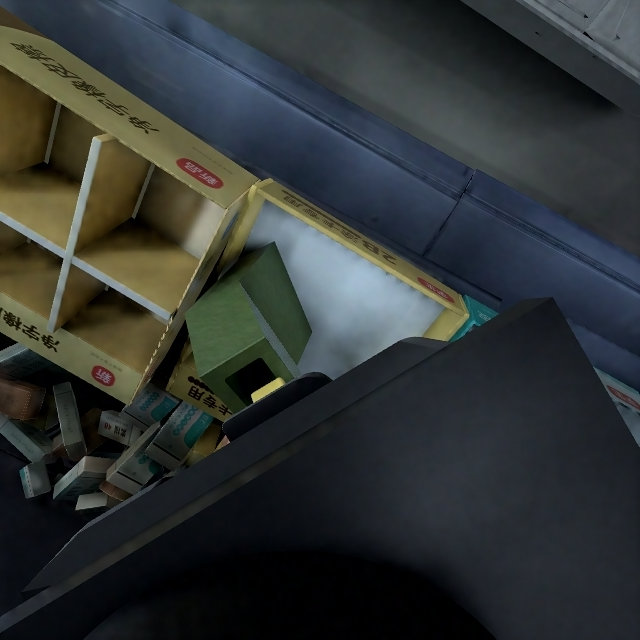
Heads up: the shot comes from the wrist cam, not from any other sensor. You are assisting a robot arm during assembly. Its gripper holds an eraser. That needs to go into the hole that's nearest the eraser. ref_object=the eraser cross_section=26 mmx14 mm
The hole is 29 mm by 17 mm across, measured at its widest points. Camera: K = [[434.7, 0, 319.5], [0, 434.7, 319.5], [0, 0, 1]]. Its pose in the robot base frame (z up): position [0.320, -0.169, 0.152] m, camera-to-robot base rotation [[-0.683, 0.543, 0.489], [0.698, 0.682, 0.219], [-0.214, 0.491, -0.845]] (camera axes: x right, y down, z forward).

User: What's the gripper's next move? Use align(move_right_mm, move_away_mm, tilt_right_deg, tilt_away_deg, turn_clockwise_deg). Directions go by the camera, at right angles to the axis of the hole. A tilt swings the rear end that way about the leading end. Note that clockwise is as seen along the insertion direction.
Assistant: align(-5.4, -5.9, 0, -5, 0)
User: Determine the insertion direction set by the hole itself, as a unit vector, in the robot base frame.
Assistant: [0.34, -0.43, -0.84]
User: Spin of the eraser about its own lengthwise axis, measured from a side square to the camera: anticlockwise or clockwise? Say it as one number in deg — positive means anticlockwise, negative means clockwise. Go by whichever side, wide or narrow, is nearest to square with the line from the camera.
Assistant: 11
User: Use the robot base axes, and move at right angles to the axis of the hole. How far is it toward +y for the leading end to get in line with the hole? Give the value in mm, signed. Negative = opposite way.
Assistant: -7.0
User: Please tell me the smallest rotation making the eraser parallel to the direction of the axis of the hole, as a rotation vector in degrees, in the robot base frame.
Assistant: [3, -2, 2]
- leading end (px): [278, 401]
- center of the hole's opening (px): [259, 389]
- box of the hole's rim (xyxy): [223, 356, 292, 419]
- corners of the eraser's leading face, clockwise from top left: [249, 393], [280, 374], [305, 408], [277, 424]
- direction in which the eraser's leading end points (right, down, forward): [-0.37, -0.58, 0.73]
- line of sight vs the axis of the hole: 43 degrees
